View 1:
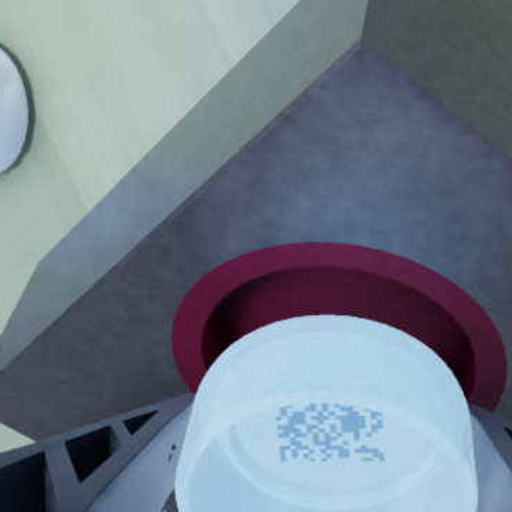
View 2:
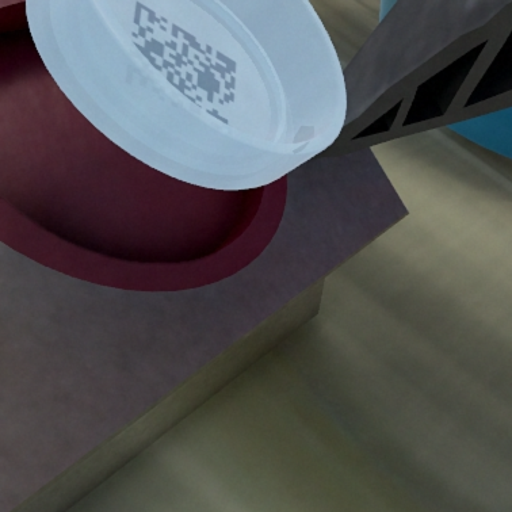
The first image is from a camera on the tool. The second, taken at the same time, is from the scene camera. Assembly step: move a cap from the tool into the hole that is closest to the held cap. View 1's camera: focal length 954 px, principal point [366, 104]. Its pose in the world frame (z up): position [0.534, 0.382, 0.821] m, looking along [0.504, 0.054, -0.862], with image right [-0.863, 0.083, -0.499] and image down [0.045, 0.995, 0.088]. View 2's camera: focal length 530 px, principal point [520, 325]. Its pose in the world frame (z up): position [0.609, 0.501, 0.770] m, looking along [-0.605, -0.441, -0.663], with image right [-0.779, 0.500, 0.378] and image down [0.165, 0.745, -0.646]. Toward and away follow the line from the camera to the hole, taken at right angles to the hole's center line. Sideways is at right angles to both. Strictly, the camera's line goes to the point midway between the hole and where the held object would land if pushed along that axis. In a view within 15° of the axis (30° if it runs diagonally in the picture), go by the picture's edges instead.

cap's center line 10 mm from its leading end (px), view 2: [226, 35]
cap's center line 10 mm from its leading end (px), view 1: [327, 483]
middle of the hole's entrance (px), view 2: [136, 136]
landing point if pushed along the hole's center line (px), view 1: [343, 341]
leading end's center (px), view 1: [332, 413]
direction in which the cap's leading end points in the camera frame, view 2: [-0.83, 0.27, 0.49]
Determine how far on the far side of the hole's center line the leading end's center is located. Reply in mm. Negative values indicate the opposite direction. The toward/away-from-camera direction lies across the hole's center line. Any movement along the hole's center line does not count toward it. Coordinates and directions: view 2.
4.7
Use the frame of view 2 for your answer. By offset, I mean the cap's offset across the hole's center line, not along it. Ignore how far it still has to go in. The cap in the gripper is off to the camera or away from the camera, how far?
Away from the camera, 4.7 mm.
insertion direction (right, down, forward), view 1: [0.10, -0.58, 0.81]
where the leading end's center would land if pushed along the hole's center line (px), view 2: [150, 110]
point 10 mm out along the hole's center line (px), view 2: [165, 106]
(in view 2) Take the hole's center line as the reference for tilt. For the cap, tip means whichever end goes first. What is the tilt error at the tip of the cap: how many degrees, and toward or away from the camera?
8° toward the camera
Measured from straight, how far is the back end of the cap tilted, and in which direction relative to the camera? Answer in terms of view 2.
8°, away from the camera
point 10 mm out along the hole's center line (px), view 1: [327, 430]
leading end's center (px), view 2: [182, 76]
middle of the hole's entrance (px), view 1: [337, 364]
